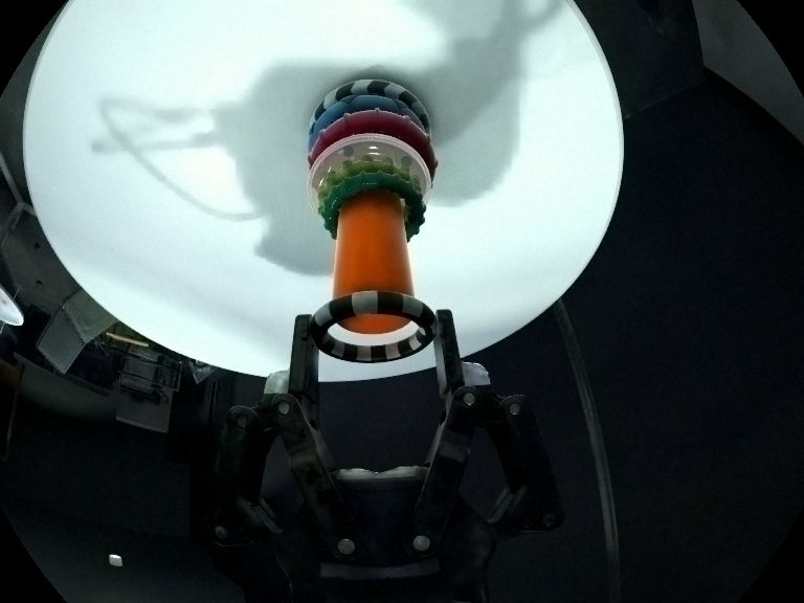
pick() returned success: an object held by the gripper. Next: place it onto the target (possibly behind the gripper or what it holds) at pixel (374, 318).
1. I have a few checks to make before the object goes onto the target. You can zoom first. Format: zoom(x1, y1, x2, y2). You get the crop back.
zoom(270, 220, 450, 400)
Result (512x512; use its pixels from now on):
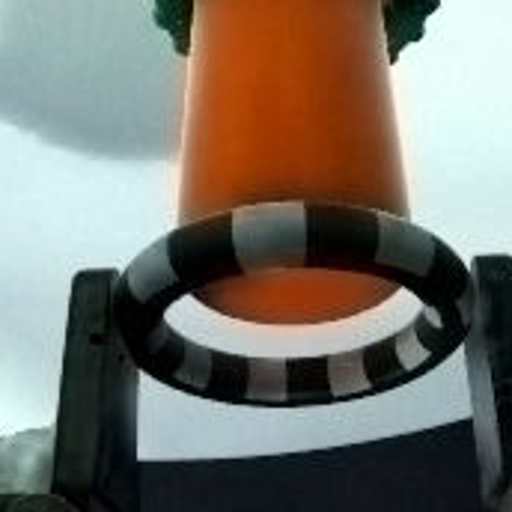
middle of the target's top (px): (295, 279)
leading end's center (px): (292, 294)
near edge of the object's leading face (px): (288, 194)
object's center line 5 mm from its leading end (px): (293, 321)
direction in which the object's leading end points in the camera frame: [-0.09, -0.84, 0.54]
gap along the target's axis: 1.2 mm
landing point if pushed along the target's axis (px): (292, 288)
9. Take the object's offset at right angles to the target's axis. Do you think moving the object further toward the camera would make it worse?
No
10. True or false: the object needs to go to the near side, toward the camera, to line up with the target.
True
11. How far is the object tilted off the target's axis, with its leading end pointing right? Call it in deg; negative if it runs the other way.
0
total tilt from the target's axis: 1 degree
